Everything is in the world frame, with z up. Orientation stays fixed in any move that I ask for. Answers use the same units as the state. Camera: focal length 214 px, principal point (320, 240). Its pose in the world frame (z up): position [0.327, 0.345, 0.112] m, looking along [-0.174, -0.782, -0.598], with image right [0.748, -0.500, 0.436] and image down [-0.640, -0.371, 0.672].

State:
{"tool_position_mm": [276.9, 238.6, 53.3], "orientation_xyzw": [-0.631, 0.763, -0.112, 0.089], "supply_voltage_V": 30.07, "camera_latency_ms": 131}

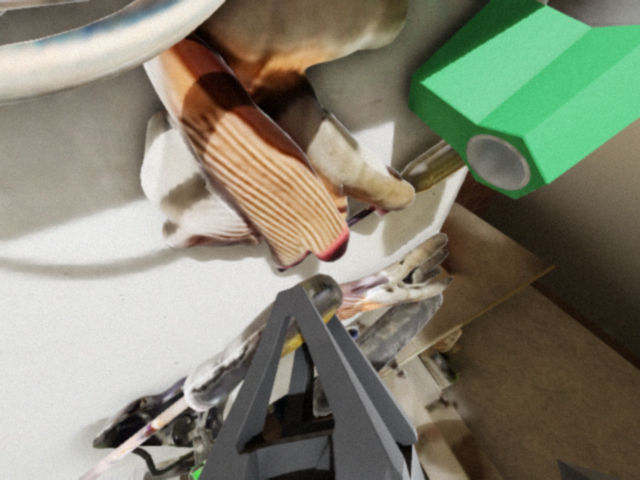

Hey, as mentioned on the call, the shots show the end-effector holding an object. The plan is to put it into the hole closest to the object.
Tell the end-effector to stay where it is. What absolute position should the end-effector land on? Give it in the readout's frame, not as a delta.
[276.9, 238.6, 53.3]
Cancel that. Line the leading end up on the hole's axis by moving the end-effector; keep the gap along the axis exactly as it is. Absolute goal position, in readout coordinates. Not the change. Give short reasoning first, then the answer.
Now at [276.9, 238.6, 53.3]
Move by [0.0, -2.4, 0.9]
x: 276.9 + 0.0 = 276.9
y: 238.6 - 2.4 = 236.2
z: 53.3 + 0.9 = 54.2
Answer: [276.9, 236.2, 54.2]
